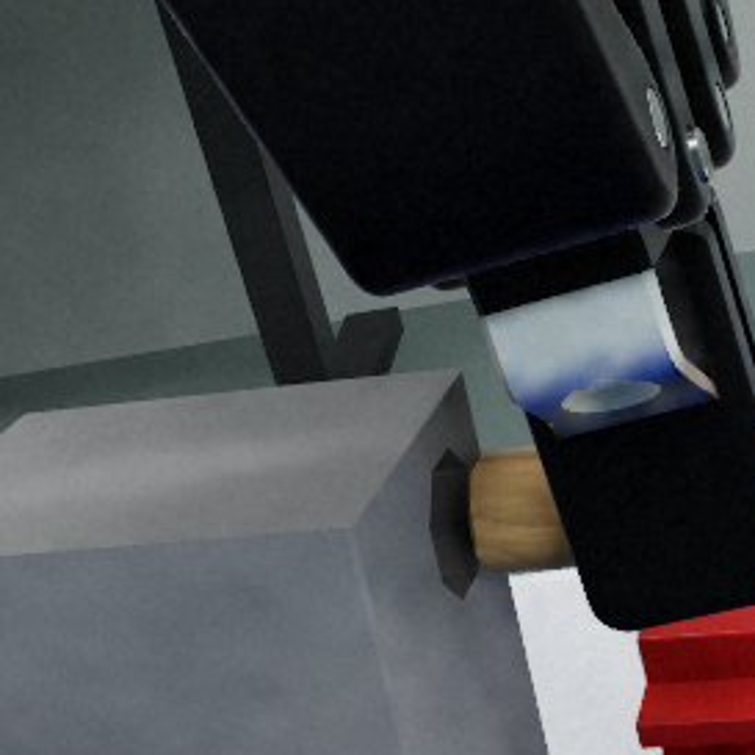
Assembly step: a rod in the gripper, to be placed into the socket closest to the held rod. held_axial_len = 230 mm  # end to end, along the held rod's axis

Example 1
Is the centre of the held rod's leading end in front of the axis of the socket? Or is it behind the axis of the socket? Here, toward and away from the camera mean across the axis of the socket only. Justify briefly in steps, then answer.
Leading end at (481, 512), socket at (455, 523)
Gap along the axis ≈ 1.2 mm
Pushed straight in, it lands at (470, 513)
Its miss has a component of 15.7 px away from the viewer
Scale that way ≈ 3.13 px/mm
Offset = 15.7 / 3.13 = 5.0 mm
Final answer: Behind
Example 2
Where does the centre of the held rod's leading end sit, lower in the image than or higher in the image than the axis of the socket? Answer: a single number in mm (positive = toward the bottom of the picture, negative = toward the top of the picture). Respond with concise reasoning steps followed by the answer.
Leading end at (481, 512), socket at (455, 523)
Gap along the axis ≈ 1.2 mm
Pushed straight in, it lands at (470, 513)
Its miss has a component of 9.5 px toward the top of the picture
Scale that way ≈ 9.65 px/mm
Offset = 9.5 / 9.65 = 1.0 mm
Final answer: -1.0
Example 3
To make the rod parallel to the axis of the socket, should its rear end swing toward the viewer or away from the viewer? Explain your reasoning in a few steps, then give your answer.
If it were straight, the rod would be seen about 72° from end-on
It's seen about 75° from end-on
Its rear end leans 75 - 72 = 3° away from the viewer, so its leading end points toward the viewer
Final answer: Toward
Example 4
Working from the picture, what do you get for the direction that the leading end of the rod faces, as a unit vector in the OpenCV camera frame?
[-0.97, 0.07, 0.23]
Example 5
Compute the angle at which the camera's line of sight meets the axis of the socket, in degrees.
71°
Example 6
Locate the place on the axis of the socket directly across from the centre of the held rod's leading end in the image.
(466, 523)
